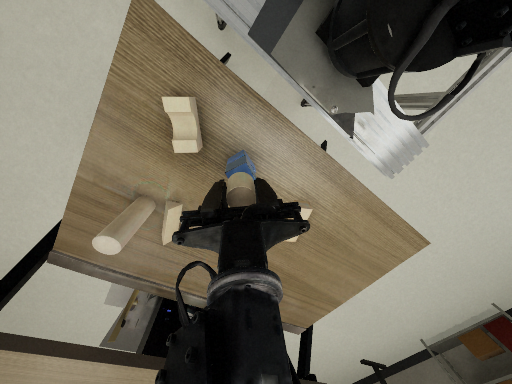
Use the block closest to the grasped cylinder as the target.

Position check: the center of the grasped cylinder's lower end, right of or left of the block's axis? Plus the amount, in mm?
left, 0.3 mm

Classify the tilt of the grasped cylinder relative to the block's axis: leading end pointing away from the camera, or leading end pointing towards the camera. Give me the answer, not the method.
towards

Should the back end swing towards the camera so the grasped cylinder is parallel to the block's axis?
yes

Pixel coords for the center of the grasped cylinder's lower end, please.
(240, 183)

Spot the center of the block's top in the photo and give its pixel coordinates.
(241, 177)

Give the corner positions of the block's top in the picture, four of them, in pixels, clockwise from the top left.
(223, 173), (246, 161), (257, 182), (236, 192)

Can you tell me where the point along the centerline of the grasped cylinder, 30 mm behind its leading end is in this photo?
(241, 199)

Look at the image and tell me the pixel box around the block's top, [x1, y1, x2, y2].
[223, 161, 257, 192]

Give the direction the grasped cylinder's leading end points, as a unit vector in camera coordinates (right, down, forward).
[-0.09, -0.55, 0.83]

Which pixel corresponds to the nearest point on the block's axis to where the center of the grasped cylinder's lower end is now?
(241, 183)

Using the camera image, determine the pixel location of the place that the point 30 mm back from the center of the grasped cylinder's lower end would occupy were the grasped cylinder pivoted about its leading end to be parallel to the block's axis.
(241, 196)

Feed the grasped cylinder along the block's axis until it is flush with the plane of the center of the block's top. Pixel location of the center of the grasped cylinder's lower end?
(240, 178)
